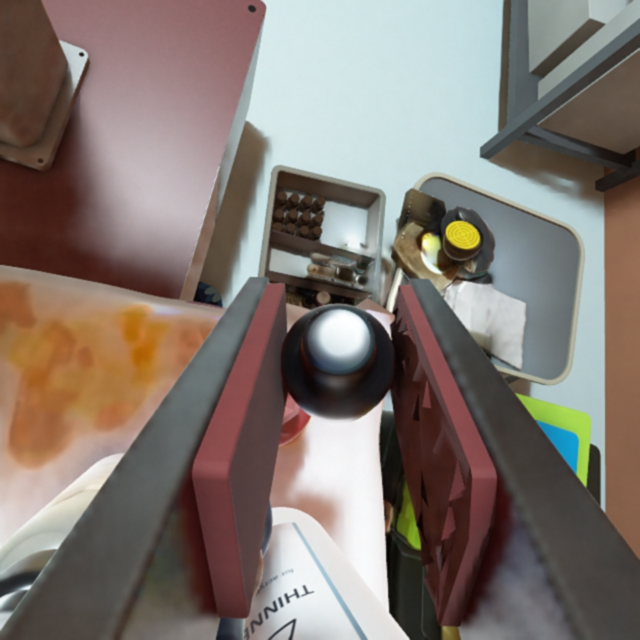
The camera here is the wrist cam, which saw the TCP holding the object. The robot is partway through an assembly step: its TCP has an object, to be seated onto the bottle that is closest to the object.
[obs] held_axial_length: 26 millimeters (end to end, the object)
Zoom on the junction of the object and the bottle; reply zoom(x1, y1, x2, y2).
zoom(180, 260, 490, 570)
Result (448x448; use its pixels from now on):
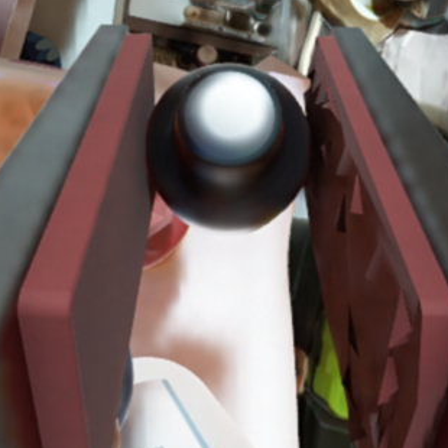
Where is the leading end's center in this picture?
(226, 162)
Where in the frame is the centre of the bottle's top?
(139, 199)
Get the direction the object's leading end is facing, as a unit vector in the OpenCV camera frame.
[0.03, 0.27, 0.96]
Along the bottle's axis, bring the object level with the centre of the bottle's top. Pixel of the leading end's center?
(167, 162)
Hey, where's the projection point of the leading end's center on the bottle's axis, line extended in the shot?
(187, 216)
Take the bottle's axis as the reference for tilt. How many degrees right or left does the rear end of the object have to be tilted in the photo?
17° right.
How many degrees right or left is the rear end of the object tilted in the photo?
17° left.
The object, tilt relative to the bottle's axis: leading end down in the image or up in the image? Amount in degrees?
9 degrees down
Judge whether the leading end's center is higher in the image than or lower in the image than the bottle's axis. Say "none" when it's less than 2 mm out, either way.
Higher
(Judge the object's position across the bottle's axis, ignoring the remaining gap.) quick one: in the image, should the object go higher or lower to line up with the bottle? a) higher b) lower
b
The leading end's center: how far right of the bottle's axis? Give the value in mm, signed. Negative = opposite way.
5.4
